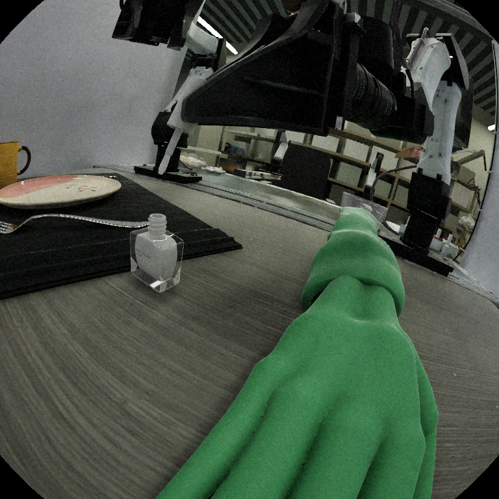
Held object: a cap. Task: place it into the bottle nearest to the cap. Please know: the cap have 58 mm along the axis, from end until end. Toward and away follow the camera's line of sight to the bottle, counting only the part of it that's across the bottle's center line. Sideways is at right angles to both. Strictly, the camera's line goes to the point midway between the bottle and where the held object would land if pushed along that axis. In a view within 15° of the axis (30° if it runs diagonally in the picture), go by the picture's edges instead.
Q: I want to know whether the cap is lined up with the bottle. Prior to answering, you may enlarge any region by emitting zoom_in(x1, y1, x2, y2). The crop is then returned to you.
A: zoom_in(110, 110, 250, 250)
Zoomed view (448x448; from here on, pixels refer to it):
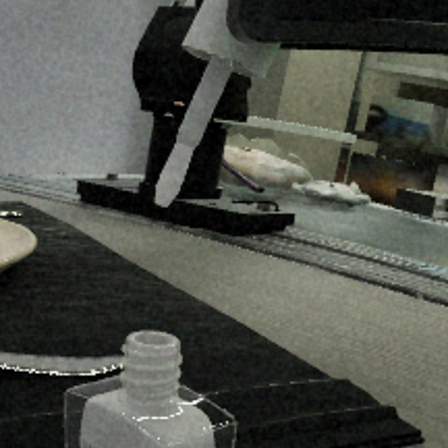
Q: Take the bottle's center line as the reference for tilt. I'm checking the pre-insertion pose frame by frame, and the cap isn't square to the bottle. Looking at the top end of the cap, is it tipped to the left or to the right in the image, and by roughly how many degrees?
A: To the right, about 13.6°
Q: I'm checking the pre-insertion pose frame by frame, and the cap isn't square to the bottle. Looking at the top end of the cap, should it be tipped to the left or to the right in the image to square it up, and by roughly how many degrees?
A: To the left, about 13.6°
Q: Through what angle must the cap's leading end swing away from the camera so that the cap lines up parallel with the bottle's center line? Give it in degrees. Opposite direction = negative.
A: 1.2
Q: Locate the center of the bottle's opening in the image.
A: (153, 338)
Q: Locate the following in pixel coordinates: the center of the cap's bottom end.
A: (160, 205)
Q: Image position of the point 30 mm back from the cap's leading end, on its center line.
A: (229, 47)
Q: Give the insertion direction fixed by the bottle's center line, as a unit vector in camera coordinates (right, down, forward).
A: [-0.22, 0.90, 0.38]
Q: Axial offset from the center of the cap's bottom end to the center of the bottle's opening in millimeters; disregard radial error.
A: 25.2 mm
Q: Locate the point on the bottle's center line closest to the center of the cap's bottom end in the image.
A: (169, 204)
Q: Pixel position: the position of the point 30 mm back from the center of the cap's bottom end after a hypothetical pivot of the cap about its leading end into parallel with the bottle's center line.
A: (190, 37)
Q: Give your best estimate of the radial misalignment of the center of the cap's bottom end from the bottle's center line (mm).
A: 2.5 mm
